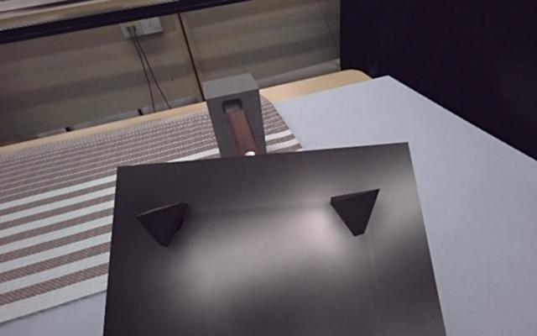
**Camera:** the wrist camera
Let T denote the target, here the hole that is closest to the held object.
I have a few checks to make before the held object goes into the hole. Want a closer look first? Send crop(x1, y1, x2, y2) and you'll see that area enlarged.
crop(190, 50, 290, 150)
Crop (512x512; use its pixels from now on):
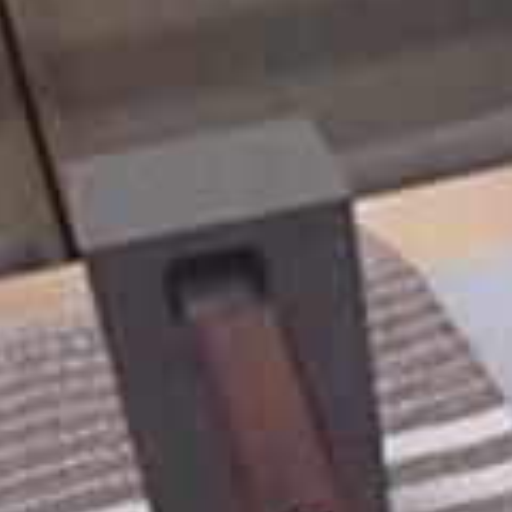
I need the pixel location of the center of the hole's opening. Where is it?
(218, 282)
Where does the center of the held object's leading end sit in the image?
(237, 336)
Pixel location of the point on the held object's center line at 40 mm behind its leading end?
(282, 473)
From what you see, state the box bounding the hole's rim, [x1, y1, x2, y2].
[166, 247, 268, 317]
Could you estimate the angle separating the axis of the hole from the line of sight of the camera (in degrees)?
26 degrees
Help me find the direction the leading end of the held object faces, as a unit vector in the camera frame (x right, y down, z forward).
[-0.25, -0.62, 0.74]
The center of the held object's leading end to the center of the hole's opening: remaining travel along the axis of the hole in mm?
28.3 mm
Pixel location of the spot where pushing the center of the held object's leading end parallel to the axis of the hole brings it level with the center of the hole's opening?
(210, 262)
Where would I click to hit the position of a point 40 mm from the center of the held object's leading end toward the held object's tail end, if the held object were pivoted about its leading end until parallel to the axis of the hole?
(284, 471)
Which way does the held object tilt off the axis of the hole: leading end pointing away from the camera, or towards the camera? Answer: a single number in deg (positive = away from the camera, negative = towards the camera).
-1
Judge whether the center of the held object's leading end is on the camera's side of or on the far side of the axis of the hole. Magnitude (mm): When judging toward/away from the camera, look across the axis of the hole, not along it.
Camera's side, 4.1 mm
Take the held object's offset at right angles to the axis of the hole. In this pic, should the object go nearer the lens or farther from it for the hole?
Farther
